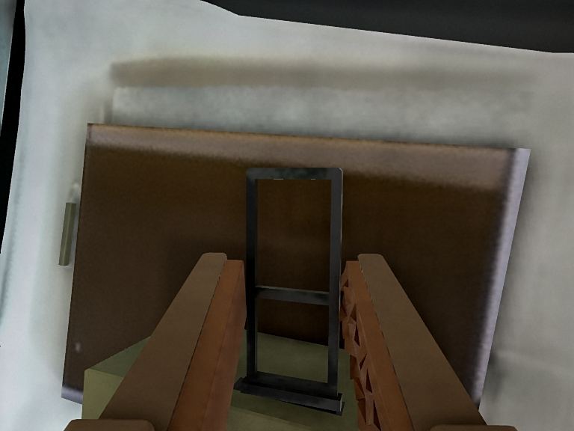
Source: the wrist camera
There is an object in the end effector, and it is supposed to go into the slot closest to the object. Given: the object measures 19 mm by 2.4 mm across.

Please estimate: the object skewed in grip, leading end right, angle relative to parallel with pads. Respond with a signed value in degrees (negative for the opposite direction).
0
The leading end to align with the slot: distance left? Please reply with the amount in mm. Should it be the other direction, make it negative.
0.6
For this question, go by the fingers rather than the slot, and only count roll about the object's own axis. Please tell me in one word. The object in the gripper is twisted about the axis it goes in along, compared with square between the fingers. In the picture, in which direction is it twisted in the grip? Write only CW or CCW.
CW
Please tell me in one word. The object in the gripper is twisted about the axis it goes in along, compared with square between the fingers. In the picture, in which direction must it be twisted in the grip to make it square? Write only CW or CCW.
CCW
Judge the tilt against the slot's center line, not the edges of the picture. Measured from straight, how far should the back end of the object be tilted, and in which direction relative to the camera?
3°, away from the camera
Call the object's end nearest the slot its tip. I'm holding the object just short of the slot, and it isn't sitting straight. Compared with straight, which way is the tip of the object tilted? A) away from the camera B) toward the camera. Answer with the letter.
A
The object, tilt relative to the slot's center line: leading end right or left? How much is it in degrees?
right, 5°
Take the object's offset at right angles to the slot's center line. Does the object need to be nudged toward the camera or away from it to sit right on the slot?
Away from it
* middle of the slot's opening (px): [287, 395]
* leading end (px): [290, 398]
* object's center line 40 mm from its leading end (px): [292, 182]
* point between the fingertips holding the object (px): [291, 288]
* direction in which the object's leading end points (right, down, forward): [-0.01, 1.00, 0.09]
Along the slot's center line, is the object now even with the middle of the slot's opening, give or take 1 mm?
no
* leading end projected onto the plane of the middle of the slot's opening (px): [287, 422]
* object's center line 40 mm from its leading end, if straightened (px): [310, 183]
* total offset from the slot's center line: 9.5 mm
